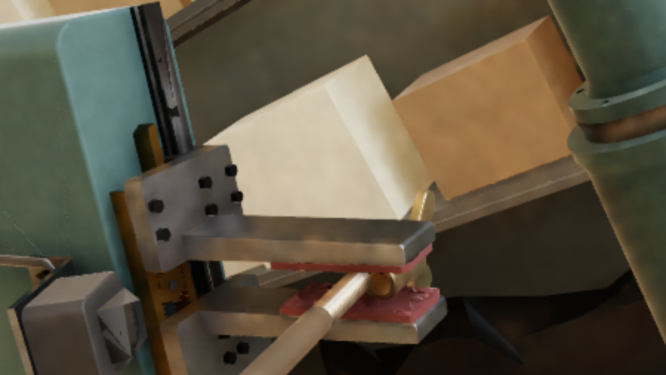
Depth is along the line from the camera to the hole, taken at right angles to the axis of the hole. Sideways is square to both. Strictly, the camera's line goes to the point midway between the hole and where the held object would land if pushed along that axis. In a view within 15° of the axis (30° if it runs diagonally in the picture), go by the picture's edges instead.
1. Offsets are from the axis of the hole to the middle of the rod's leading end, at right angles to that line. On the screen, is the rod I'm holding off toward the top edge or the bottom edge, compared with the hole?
top
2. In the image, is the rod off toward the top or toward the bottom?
Top
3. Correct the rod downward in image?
Yes
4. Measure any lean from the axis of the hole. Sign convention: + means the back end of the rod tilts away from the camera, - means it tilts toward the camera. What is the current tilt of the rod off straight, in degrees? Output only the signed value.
-8
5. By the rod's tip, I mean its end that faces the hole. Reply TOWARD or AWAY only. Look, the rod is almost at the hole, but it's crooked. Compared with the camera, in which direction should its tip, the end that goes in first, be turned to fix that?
TOWARD
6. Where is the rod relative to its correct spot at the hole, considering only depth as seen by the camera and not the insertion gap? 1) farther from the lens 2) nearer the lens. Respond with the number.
1
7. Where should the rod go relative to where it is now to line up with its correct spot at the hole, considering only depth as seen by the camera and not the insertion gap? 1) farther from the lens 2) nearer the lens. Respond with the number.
2
